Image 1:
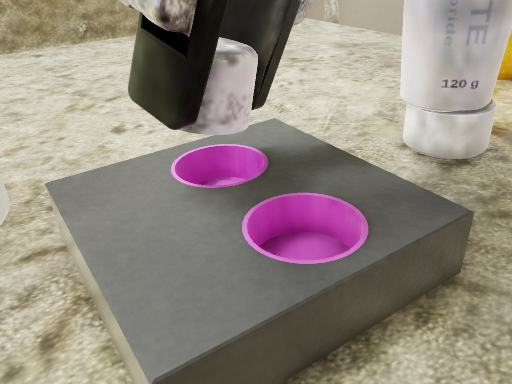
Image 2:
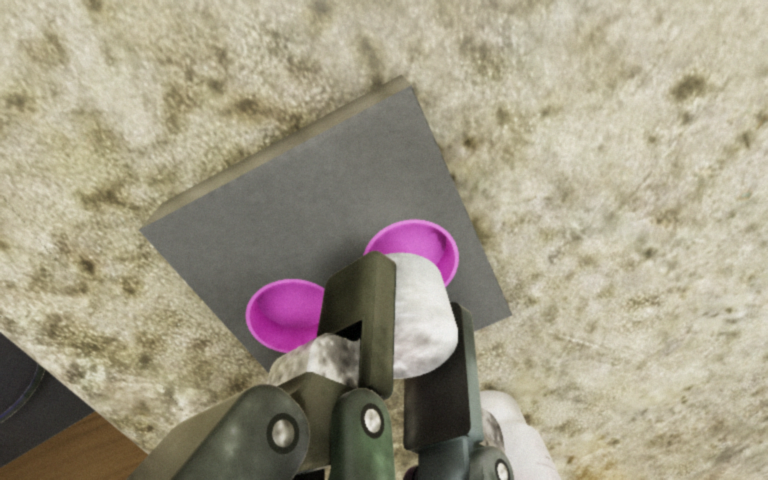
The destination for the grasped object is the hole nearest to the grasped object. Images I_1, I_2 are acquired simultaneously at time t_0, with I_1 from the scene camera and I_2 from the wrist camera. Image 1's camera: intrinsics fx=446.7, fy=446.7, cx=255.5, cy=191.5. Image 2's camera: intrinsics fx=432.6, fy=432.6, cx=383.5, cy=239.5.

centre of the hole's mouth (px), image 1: [219, 163]
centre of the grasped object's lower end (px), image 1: [202, 117]
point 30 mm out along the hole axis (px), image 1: [211, 77]
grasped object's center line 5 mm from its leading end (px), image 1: [204, 101]
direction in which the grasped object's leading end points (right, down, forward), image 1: [-0.14, 0.88, 0.46]
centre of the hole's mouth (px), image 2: [410, 263]
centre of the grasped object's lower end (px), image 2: [395, 289]
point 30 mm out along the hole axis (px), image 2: [426, 319]
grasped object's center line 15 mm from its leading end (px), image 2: [402, 329]
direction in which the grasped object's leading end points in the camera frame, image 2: [-0.11, -0.63, 0.77]
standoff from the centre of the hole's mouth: 20 mm
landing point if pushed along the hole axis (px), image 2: [388, 254]
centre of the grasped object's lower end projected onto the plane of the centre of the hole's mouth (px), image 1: [209, 175]
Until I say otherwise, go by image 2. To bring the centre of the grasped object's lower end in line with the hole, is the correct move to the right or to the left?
right
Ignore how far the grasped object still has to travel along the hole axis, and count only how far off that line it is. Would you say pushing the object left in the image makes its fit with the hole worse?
Yes
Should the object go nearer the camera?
No
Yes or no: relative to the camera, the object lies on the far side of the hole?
No
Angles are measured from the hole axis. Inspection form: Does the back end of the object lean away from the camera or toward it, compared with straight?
The back end leans 11° away from the camera.
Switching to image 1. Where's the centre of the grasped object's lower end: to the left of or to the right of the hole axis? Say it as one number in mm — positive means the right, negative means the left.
-4
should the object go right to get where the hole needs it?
yes
